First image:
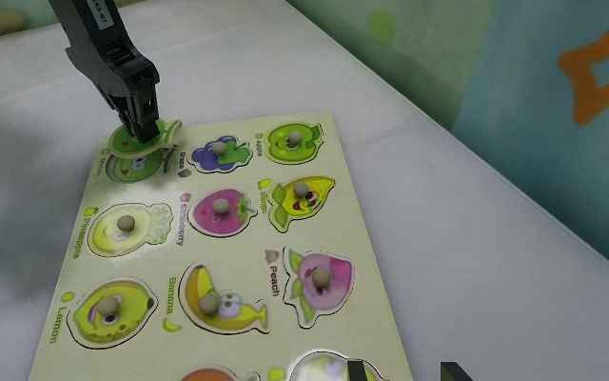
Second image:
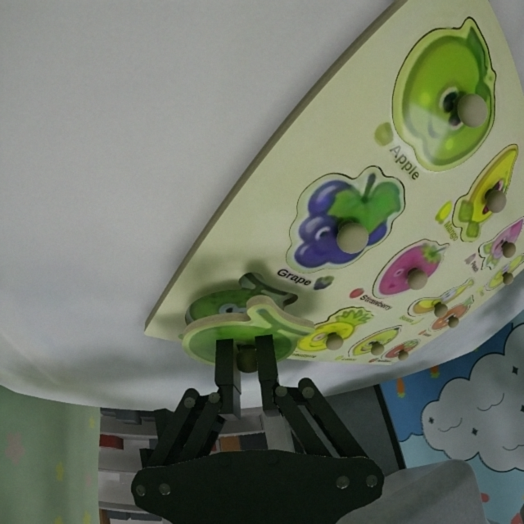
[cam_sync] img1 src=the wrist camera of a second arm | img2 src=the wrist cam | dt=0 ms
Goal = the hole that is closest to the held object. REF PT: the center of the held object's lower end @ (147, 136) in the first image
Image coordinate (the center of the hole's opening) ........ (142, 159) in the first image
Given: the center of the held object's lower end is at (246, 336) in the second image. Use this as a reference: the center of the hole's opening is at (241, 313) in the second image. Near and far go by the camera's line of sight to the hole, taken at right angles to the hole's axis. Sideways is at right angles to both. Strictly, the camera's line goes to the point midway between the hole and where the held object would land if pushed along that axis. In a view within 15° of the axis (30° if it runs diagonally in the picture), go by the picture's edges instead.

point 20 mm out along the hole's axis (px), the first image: (134, 143)
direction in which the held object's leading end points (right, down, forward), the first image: [0.08, 0.70, 0.71]
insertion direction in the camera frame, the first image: [0.02, 0.65, 0.76]
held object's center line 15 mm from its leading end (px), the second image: (248, 367)
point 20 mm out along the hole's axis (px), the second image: (246, 347)
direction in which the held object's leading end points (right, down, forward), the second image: [-0.08, -0.73, 0.68]
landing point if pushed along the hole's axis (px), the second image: (241, 300)
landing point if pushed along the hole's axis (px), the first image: (154, 153)
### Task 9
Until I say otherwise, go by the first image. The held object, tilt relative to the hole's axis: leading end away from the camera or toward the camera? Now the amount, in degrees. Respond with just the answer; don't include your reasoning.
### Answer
toward, 5°
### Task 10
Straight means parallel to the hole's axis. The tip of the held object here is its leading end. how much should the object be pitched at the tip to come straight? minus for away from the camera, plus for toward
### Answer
-5°
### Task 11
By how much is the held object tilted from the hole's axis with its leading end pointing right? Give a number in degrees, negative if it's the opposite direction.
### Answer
1
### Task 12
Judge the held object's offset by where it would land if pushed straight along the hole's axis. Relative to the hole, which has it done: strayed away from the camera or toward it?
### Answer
away
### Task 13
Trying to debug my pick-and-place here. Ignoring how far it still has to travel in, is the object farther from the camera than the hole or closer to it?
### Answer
Farther
